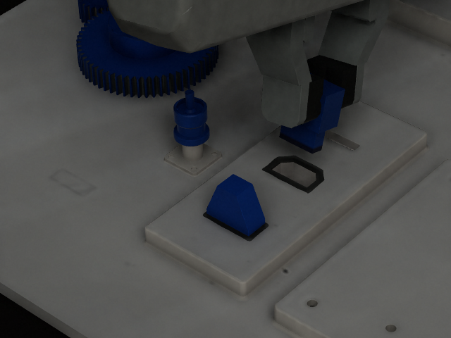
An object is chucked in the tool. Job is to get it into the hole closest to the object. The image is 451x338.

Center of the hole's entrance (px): (296, 172)
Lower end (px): (301, 142)
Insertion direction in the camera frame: [0.03, 0.78, 0.63]
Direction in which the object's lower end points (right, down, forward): [-0.16, 0.88, 0.45]
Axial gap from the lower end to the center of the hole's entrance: 15.8 mm
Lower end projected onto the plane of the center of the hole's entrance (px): (301, 174)
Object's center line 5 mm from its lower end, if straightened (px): (301, 132)
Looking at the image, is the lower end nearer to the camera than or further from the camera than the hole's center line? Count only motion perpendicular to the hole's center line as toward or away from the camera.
Nearer
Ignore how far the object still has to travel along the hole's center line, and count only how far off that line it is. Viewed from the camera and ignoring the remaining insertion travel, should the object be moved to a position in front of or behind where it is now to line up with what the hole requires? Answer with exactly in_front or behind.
behind
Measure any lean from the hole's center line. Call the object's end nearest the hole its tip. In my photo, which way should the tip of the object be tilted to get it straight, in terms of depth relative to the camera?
Away from the camera
